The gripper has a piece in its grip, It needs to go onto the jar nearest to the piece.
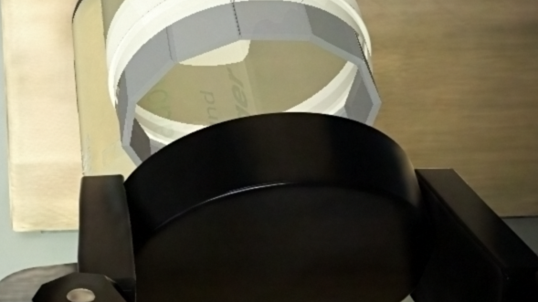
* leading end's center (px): (262, 209)
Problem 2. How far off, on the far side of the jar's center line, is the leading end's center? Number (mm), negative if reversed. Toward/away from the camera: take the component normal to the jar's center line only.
6.3
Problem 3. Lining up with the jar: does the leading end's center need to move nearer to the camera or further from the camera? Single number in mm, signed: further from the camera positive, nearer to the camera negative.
-6.3
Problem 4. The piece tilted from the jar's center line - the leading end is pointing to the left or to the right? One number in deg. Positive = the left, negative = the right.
0
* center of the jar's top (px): (250, 125)
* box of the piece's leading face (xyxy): [111, 110, 415, 289]
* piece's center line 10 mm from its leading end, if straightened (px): (273, 260)
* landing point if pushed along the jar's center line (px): (249, 148)
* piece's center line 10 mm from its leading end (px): (272, 260)
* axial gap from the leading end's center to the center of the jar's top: 13.0 mm
